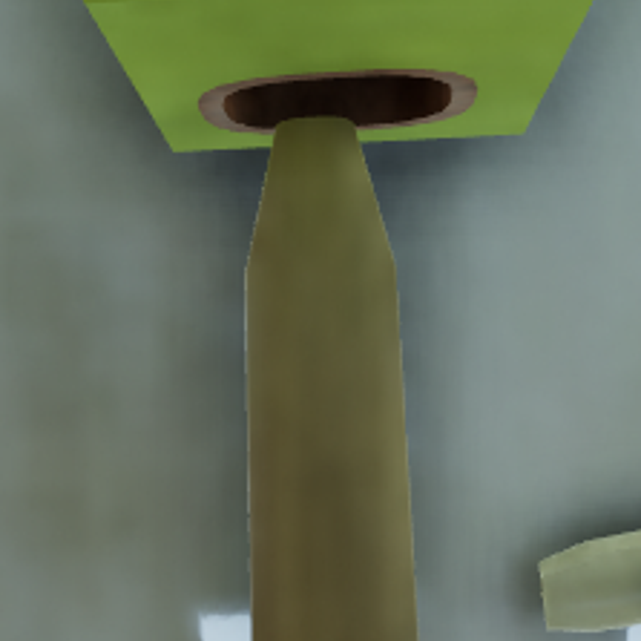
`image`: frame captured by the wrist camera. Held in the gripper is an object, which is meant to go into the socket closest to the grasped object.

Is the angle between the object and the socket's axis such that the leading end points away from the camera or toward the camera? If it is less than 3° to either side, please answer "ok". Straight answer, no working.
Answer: away
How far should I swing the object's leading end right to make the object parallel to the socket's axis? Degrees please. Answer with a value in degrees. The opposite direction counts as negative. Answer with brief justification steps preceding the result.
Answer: Leading end at (315,130)
20 mm back along its center line: (328,470)
If it were straight, that would be at (330,471)
The difference has a component of 1.5 px left
At about 14.13 px/mm, that's 1.5 / 14.13 = 0.1 mm
Its tail end leans asin(0.1 / 20) = 0° that way
Answer: 0
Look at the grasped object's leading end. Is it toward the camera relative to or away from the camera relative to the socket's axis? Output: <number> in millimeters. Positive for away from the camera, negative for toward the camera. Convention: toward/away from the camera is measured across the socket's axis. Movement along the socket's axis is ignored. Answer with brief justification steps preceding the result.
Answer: Leading end at (315,130), socket at (337,104)
Gap along the axis ≈ 2.0 mm
Pushed straight in, it lands at (313,91)
Its miss has a component of 14.0 px toward the camera
Scale that way ≈ 5.46 px/mm
Offset = 14.0 / 5.46 = 2.6 mm
Answer: -2.6
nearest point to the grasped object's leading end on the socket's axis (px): (338,141)
